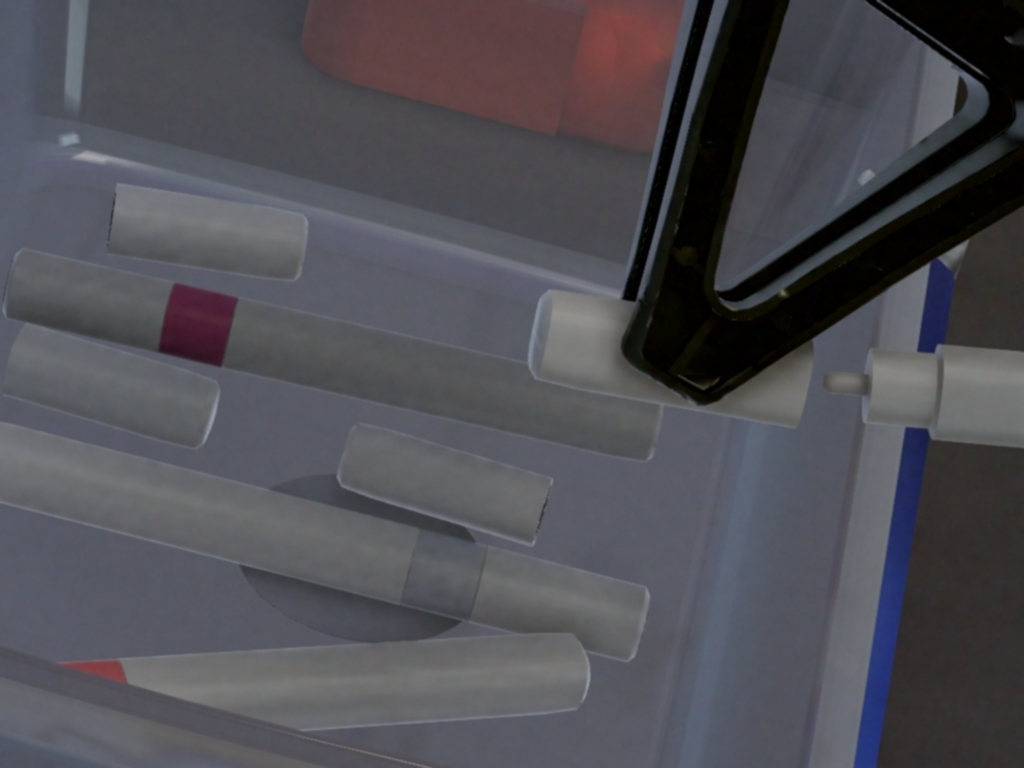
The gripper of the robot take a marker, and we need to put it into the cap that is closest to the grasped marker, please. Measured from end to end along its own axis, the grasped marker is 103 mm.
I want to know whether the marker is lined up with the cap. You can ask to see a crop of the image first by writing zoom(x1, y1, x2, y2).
zoom(734, 240, 1024, 530)
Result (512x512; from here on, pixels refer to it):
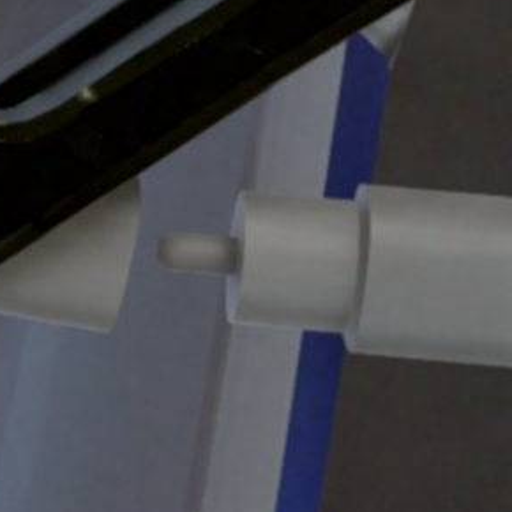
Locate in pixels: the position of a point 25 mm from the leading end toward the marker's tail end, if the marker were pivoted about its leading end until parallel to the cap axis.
[465, 305]
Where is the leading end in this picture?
[155, 250]
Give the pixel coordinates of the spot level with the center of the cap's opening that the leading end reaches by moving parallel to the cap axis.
[119, 243]
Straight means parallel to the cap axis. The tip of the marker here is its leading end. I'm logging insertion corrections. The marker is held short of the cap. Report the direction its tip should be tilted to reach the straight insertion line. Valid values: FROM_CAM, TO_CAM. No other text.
TO_CAM
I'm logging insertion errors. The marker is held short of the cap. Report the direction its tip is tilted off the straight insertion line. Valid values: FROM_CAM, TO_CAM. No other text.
FROM_CAM
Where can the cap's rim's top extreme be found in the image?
[131, 177]
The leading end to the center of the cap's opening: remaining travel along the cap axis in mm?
2.9 mm
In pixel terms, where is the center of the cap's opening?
[118, 248]
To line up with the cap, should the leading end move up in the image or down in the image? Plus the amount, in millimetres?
down, 0.4 mm
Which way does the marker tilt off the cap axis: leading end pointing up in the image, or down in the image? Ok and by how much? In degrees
down, 5°
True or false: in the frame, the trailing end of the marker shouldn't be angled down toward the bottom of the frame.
False
